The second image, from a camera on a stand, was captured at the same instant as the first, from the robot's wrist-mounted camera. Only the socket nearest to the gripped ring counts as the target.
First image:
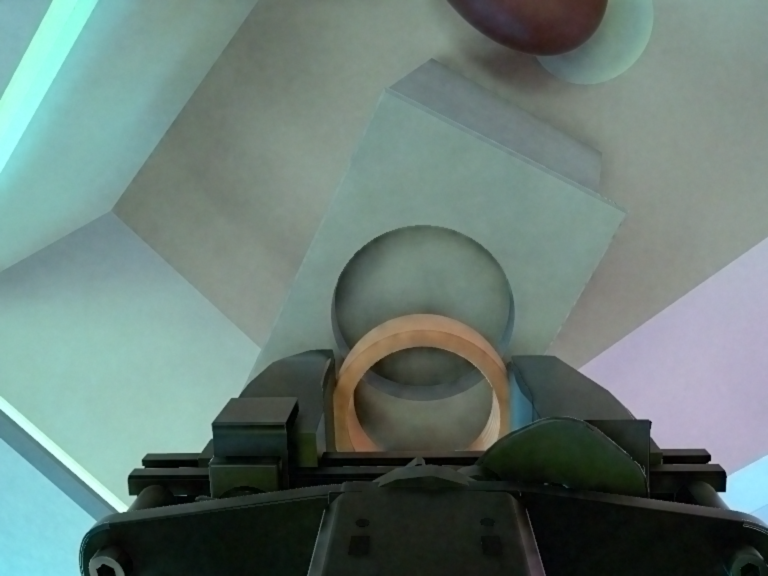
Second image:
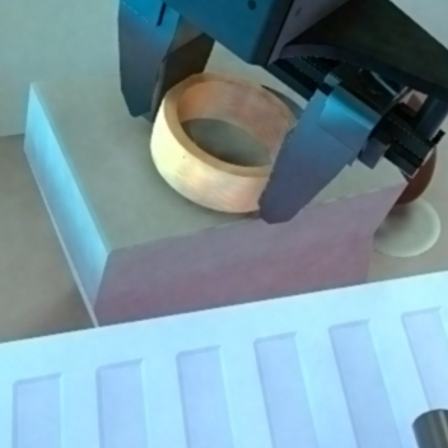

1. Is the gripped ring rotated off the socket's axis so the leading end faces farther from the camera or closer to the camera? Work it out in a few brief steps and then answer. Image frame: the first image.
If it were straight, the gripped ring would be seen about 23° from end-on
It's seen about 19° from end-on
Its rear end leans 23 - 19 = 4° closer to the camera, so its leading end points farther from the camera
Answer: farther
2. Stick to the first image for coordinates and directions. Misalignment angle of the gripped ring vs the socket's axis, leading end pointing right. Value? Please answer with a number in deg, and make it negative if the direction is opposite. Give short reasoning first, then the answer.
Leading end at (422, 397)
10 mm back along its center line: (423, 412)
If it were straight, that would be at (423, 415)
The difference has a component of 0.2 px left
At about 4.58 px/mm, that's 0.2 / 4.58 = 0.0 mm
Its rear end leans asin(0.0 / 10) = 0° that way
Answer: 0
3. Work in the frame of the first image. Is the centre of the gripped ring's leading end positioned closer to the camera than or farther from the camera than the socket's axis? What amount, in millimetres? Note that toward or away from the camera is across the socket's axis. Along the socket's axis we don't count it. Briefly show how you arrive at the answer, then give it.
The first image: leading end at (422, 397), socket at (422, 315)
The second image: leading end at (220, 159), socket at (256, 131)
Let g be the gap along the axis, d the offset away from the first image's camera, and s the offset to the right in the first image
s ≈ -0.7 mm
In the first image it looks 18.8 mm out along the axis: 0.29 g + 0.96 d + 0.01 s = 18.8
In the second image it looks -11.4 mm out along the axis: 0.72 g - 0.66 d - 0.21 s = -11.4
Solving: g = 1.5 mm, d = 19.1 mm
Answer: farther, 19.1 mm
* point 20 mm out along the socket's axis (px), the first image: (423, 344)
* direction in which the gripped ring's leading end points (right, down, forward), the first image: [0.04, -0.19, 0.98]
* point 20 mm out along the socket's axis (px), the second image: (276, 85)
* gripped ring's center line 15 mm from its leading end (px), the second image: (235, 122)
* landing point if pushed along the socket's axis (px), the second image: (218, 162)
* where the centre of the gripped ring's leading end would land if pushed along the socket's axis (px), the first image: (422, 394)
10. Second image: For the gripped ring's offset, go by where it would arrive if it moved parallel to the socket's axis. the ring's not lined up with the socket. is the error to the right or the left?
to the left
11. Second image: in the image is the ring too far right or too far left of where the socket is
too far left
